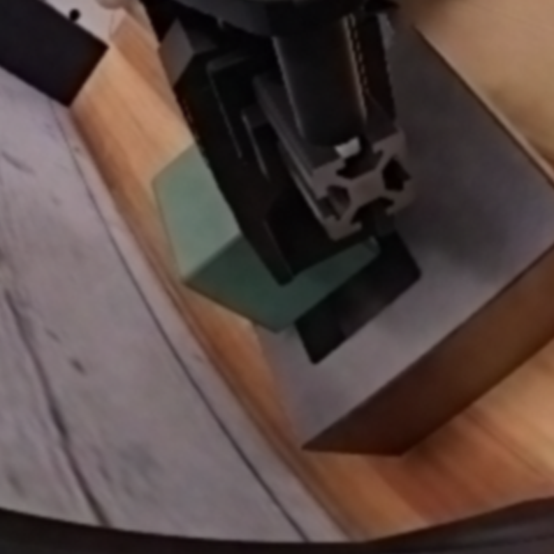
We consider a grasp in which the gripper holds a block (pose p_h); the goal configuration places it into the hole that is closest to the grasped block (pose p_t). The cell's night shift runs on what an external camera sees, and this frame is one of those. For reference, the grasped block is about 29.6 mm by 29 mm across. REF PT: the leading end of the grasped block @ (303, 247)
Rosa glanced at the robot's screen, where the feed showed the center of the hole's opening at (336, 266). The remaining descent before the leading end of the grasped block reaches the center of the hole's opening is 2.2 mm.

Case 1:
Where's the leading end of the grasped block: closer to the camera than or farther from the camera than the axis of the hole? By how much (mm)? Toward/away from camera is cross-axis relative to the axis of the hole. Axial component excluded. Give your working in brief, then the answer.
Leading end at (303, 247), hole at (336, 266)
Gap along the axis ≈ 2.2 mm
Pushed straight in, it lands at (310, 250)
Its miss has a component of 30.3 px farther from the camera
Scale that way ≈ 3.37 px/mm
Offset = 30.3 / 3.37 = 9.0 mm
So: farther, 9.0 mm

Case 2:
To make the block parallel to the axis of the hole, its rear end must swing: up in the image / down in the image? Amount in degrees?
down, 8 deg

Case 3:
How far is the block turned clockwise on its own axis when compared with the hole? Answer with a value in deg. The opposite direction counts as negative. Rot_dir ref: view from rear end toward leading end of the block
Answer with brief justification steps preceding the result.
Across its leading end, its midline runs from (254, 286) to (354, 206)
Matched to the hole, that would run from (253, 284) to (356, 208)
So it's rolled about 3° counterclockwise
So: -3

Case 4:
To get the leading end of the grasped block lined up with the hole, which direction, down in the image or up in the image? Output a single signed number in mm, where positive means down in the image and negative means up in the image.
+0.8

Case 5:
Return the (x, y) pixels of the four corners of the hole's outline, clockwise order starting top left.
(266, 256), (359, 169), (423, 275), (313, 367)
